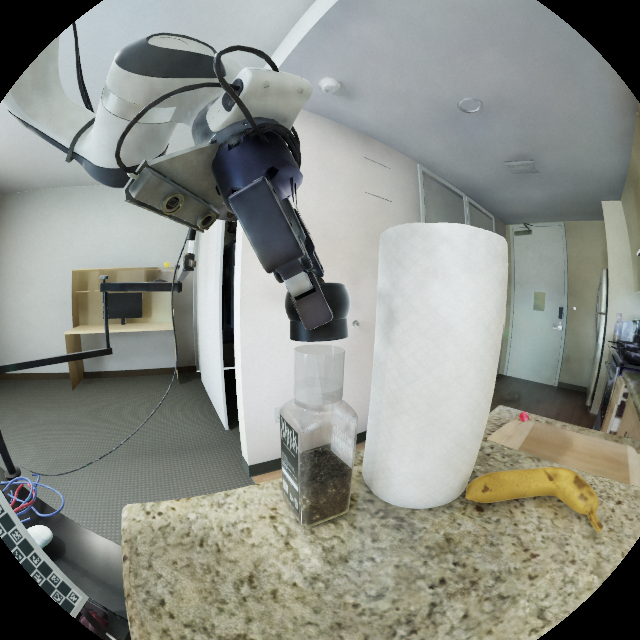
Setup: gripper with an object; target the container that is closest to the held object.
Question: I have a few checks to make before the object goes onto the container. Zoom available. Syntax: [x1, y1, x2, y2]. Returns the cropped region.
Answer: [260, 290, 360, 390]
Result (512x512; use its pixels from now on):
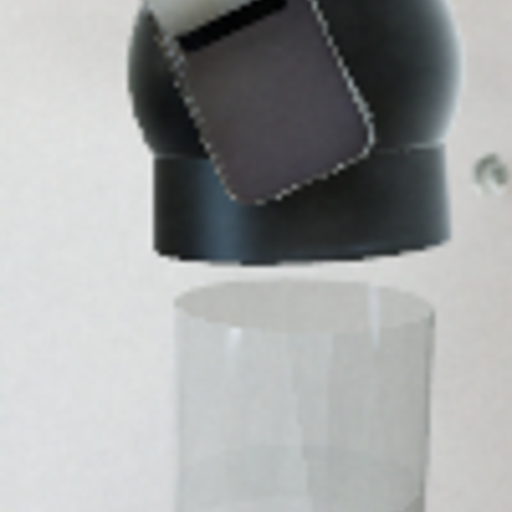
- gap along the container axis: 9.8 mm
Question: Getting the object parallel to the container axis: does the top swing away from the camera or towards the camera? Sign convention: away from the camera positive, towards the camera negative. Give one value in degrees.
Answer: -2
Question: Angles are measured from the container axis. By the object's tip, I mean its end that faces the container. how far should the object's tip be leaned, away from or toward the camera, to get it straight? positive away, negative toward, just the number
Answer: +2°
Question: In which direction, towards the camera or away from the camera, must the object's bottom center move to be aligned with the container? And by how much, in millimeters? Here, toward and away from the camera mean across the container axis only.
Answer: Can't tell exactly from this view: somewhere between 4.0 mm towards and 13.0 mm away. I'd look again from closer, or from another side.
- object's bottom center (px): [303, 243]
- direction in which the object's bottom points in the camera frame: [0.04, 1.00, 0.07]
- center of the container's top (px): [304, 302]
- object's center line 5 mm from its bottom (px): [302, 212]
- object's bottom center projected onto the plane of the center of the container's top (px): [302, 303]
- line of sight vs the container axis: 78 degrees
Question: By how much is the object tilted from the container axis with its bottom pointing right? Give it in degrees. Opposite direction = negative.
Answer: +4
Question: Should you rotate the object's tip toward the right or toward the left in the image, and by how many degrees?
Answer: Toward the left, 4°
